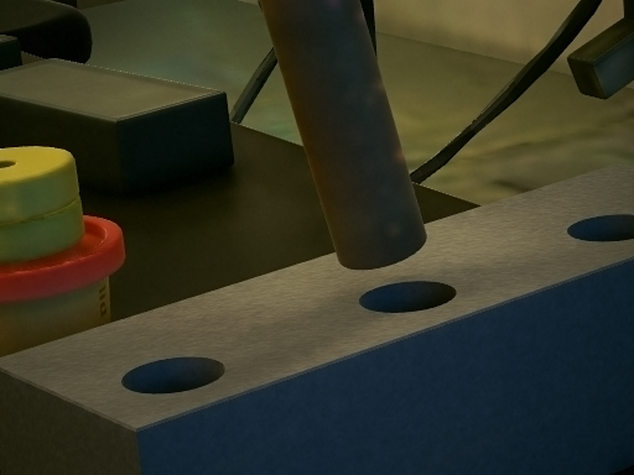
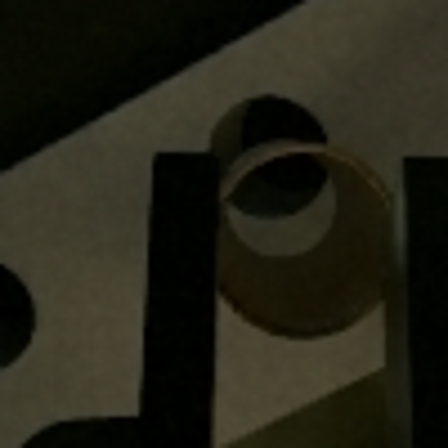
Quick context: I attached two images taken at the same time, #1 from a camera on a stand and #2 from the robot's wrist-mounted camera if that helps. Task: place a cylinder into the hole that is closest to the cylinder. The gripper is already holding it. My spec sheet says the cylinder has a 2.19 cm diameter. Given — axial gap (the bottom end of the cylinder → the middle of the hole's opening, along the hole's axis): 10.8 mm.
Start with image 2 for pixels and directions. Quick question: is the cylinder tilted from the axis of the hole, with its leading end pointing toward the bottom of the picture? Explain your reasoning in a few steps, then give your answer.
Leading end at x=280, y=201
50 mm back along its center line: x=291, y=220
If it were straight, that would be at x=225, y=259
The difference has a component of 39.8 px toward the top of the picture
At about 7.09 px/mm, that's 39.8 / 7.09 = 5.6 mm
Its tail end leans asin(5.6 / 50) = 6° that way, so its leading end points toward the bottom of the picture
=> Yes
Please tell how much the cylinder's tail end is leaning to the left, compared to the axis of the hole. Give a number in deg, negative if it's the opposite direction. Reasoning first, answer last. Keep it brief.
Leading end at x=280, y=201
50 mm back along its center line: x=291, y=220
If it were straight, that would be at x=225, y=259
The difference has a component of 64.7 px to the right
At about 7.1 px/mm, that's 64.7 / 7.1 = 9.1 mm
Its tail end leans asin(9.1 / 50) = 10° that way, so its leading end points to the left
=> -10
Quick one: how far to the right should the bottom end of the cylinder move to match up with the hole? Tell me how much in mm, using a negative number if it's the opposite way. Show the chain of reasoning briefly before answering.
Leading end at x=280, y=201, hole at x=268, y=157
Gap along the axis ≈ 10.8 mm
Pushed straight in, it lands at x=289, y=192
Its miss has a component of 21.1 px to the right
Scale that way ≈ 5.29 px/mm
Offset = 21.1 / 5.29 = 4.0 mm
=> -4.0
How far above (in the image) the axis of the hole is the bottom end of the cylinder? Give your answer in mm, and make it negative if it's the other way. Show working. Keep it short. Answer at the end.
Leading end at x=280, y=201, hole at x=268, y=157
Gap along the axis ≈ 10.8 mm
Pushed straight in, it lands at x=289, y=192
Its miss has a component of 34.5 px toward the bottom of the picture
Scale that way ≈ 5.3 px/mm
Offset = 34.5 / 5.3 = 6.5 mm
=> -6.5
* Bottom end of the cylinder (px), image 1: x=382, y=248
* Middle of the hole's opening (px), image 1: x=407, y=296
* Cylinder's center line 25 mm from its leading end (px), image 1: x=355, y=154
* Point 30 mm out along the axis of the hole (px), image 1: x=395, y=175
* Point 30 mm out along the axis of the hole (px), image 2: x=238, y=180
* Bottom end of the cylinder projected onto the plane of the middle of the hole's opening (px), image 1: x=386, y=290
